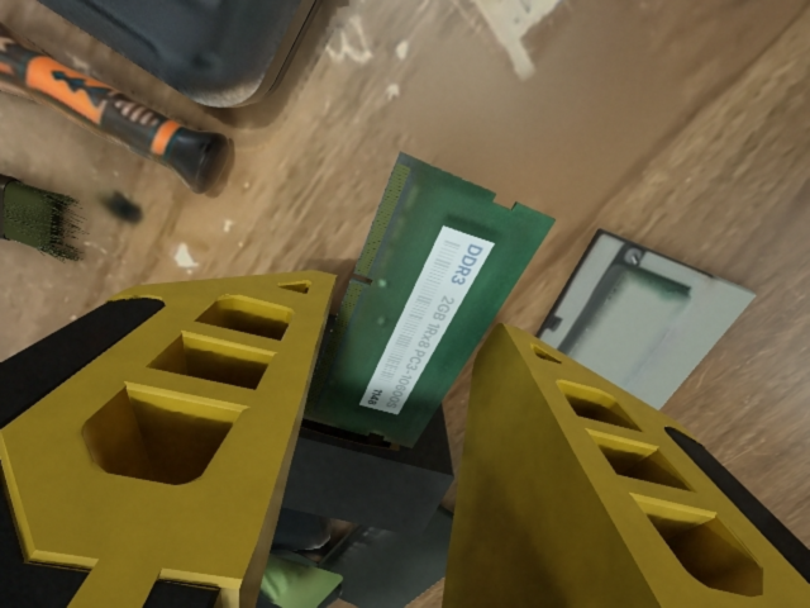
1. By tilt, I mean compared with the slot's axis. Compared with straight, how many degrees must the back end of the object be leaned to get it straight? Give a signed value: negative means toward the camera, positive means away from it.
+7°

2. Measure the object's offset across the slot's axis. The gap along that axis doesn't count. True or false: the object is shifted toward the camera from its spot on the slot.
True

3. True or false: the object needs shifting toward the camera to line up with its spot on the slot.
False

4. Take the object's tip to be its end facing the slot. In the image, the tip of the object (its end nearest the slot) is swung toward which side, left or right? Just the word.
left

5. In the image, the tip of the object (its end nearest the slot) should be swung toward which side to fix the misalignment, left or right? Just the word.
right

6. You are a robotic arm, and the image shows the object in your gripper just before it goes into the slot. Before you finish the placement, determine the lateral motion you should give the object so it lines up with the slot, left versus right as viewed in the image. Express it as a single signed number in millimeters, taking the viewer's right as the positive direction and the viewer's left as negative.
-5.5 mm
